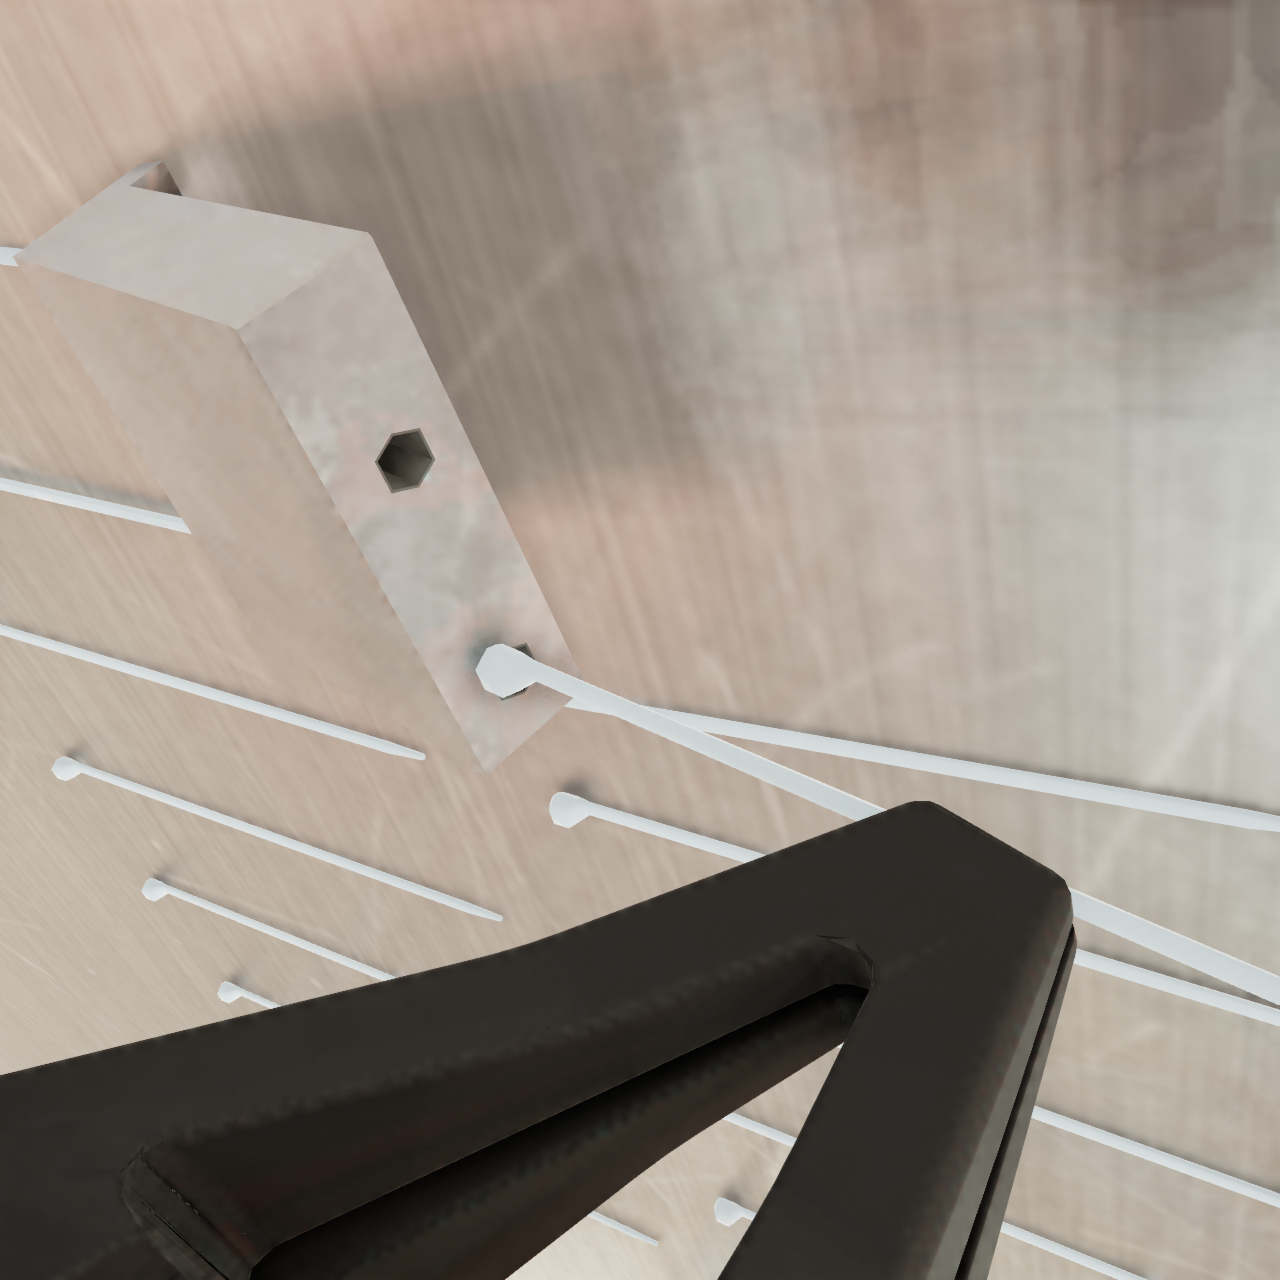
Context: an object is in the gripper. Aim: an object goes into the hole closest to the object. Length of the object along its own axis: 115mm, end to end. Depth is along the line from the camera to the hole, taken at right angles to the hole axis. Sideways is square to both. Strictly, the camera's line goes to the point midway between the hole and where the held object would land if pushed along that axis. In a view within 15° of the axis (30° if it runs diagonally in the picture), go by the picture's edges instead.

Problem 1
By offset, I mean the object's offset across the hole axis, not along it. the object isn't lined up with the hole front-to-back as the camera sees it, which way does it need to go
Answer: back, away from the camera
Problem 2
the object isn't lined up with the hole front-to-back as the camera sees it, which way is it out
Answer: forward, toward the camera
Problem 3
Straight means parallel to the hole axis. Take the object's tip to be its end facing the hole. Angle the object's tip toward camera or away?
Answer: away
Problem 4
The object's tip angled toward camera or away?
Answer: toward
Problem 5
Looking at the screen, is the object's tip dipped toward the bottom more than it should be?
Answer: Yes
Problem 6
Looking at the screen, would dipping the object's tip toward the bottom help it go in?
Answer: No
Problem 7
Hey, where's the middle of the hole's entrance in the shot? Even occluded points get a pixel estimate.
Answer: [514, 671]
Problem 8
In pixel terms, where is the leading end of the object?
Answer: [485, 662]
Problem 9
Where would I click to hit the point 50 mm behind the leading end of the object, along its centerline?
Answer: [929, 856]
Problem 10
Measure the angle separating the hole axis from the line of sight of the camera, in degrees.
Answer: 42°
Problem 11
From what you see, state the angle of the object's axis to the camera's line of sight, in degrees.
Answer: 48°
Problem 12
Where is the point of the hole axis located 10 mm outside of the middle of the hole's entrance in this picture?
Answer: [576, 704]
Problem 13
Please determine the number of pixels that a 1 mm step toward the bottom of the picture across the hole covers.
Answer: 10.1
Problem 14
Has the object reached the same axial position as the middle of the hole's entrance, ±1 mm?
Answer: yes
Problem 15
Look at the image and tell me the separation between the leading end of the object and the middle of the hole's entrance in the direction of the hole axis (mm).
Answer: 0.6 mm
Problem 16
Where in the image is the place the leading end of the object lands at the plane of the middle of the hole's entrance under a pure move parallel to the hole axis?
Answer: [481, 661]
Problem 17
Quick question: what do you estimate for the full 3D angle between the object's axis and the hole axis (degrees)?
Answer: 8°
